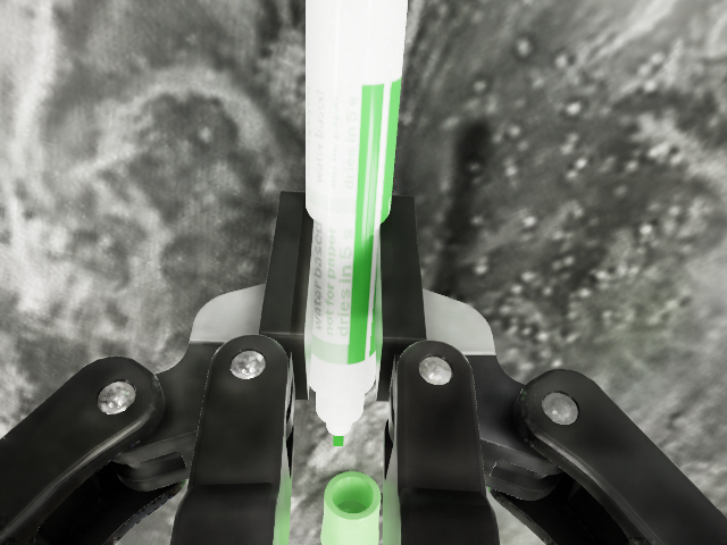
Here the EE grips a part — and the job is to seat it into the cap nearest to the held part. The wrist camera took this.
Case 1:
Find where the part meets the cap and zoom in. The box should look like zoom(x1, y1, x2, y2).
zoom(230, 315, 460, 545)
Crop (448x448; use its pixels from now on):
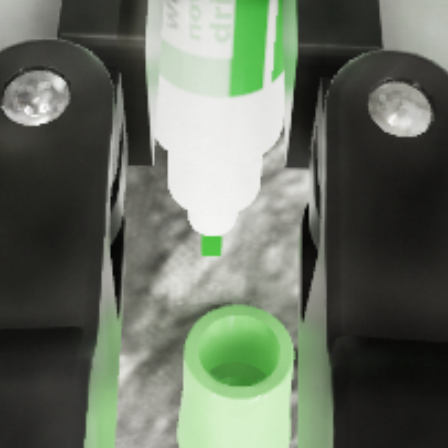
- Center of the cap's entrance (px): (239,350)
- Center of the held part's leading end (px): (211,248)
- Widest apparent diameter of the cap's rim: 82 px
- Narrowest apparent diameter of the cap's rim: 71 px
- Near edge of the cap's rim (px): (237,387)
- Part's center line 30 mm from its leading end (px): (218,83)
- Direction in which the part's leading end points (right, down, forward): [-0.05, 0.84, 0.54]
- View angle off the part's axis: 40.5 deg
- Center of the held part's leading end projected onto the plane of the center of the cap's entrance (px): (206,376)
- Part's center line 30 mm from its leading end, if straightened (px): (218,83)
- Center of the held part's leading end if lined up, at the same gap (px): (247,222)

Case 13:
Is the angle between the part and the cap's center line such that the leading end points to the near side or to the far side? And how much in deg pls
Near side, 0.1 deg

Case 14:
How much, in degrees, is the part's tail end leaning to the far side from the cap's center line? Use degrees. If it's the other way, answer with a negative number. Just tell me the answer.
+0.1

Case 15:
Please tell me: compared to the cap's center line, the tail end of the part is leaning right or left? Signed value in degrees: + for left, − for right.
0.0

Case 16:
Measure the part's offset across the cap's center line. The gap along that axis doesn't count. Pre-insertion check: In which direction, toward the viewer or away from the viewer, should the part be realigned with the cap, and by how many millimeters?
Away from the viewer, 5 mm
